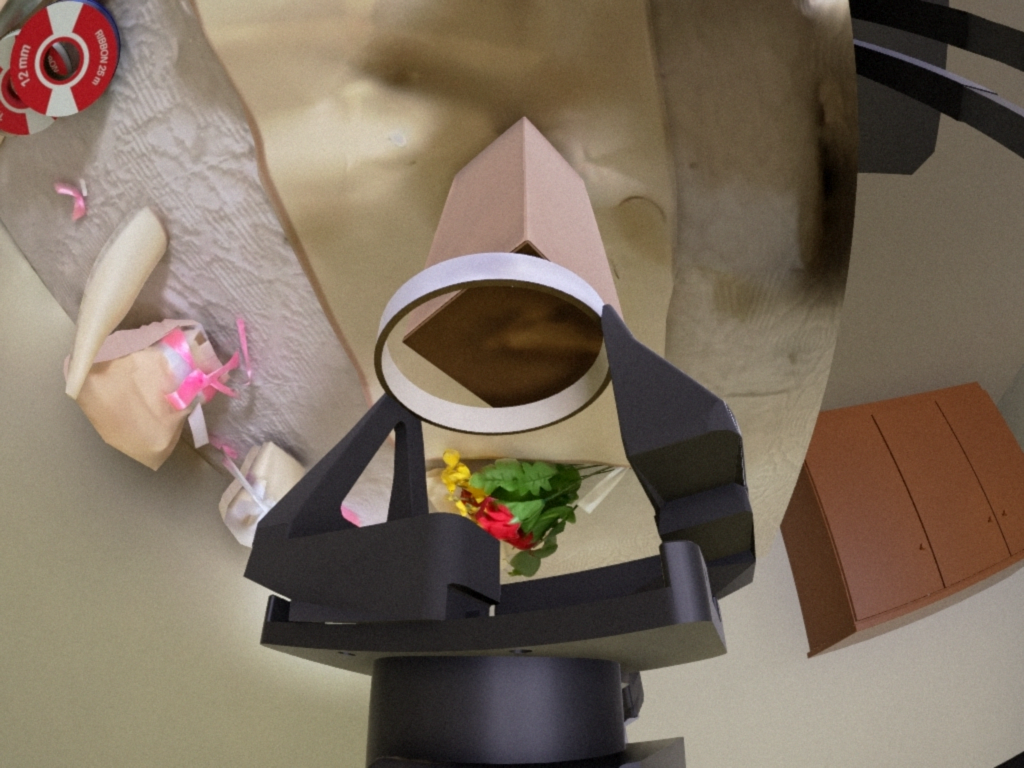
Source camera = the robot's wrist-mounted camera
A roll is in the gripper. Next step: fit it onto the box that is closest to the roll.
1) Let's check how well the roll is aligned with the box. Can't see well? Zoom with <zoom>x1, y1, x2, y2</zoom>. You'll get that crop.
<zoom>230, 160, 740, 670</zoom>
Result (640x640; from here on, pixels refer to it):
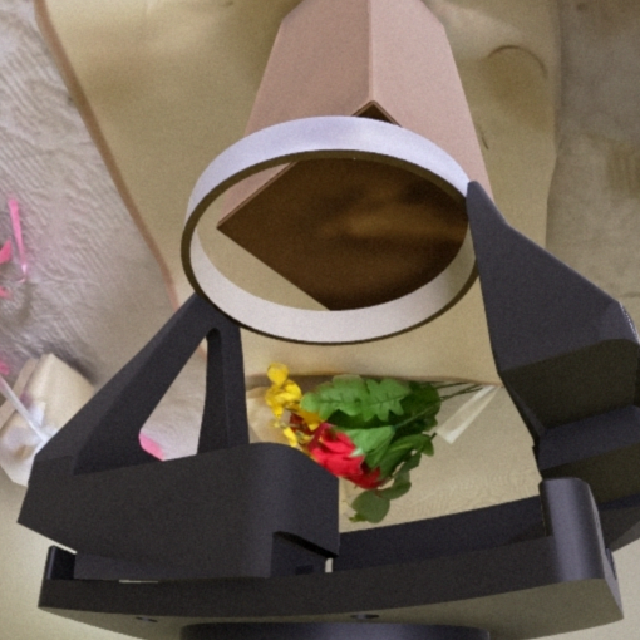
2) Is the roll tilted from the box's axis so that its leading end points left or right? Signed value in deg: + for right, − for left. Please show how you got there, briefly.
Leading end at (332, 234)
10 mm back along its center line: (333, 262)
If it were straight, that would be at (331, 259)
The difference has a component of 2.3 px right
At about 3.79 px/mm, that's 2.3 / 3.79 = 0.6 mm
Its tail end leans asin(0.6 / 10) = 3° that way, so its leading end points left
=> -3
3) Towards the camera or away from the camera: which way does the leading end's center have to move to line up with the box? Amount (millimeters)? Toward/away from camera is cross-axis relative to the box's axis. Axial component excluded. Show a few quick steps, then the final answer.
Leading end at (332, 234), box at (360, 233)
Gap along the axis ≈ 9.1 mm
Pushed straight on, it lands at (334, 213)
Its miss has a component of 19.3 px towards the camera
Scale that way ≈ 2.6 px/mm
Offset = 19.3 / 2.6 = 7.4 mm
=> 7.4 mm away
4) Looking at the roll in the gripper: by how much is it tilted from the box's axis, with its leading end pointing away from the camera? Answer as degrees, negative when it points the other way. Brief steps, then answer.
If it were straight, the roll would be seen about 42° from end-on
It's seen about 48° from end-on
Its tail end leans 48 - 42 = 6° away from the camera, so its leading end points towards the camera
=> -6
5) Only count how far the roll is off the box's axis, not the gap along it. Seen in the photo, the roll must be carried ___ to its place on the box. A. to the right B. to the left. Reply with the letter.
A
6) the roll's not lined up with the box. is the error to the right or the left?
to the left
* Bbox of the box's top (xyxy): [214, 102, 505, 327]
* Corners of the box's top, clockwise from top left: (214, 228), (373, 102), (505, 240), (351, 327)
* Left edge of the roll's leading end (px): (189, 236)
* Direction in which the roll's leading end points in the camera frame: [-0.04, -0.80, 0.60]
